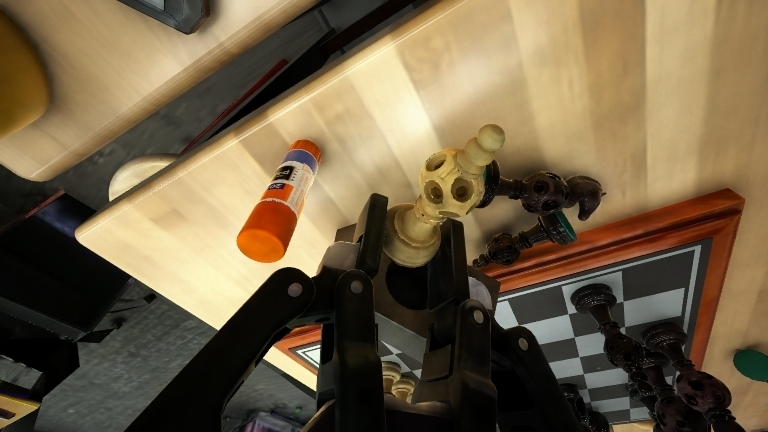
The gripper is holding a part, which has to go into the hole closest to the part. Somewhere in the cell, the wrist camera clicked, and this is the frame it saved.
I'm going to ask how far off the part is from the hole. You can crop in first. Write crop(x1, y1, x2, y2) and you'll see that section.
crop(230, 10, 550, 330)
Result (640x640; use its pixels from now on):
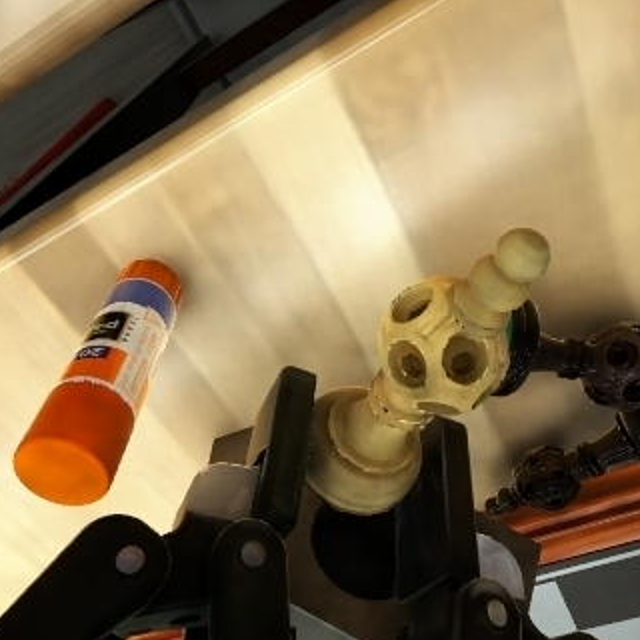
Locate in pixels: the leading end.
(351, 455)
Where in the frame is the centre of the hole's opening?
(368, 540)
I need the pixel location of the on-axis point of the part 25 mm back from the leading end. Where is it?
(398, 396)
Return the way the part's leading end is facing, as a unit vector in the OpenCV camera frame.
[-0.30, 0.50, 0.81]
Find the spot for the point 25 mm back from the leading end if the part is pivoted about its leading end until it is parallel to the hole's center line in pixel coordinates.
(390, 391)
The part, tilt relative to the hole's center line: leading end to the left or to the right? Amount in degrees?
Left, 3.6°
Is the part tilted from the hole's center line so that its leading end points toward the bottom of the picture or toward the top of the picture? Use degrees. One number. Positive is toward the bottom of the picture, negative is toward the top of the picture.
-2.1
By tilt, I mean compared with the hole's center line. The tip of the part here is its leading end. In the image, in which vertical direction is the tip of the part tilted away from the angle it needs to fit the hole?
Up
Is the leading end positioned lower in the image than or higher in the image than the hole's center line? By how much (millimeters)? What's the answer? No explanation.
Higher, 8.0 mm
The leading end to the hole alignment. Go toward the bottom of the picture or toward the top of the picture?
Down
